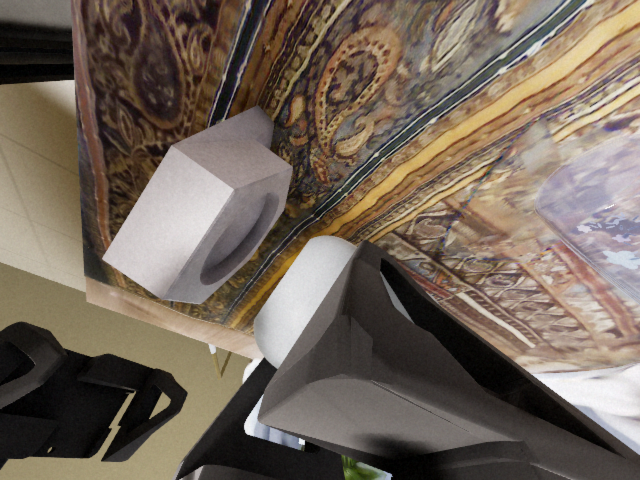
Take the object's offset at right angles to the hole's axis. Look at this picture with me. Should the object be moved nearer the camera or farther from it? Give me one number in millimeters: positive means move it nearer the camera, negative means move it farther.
-16.3 mm
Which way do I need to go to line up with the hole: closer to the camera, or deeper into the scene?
Deeper into the scene.
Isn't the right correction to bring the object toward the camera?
No
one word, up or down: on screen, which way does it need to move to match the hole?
up
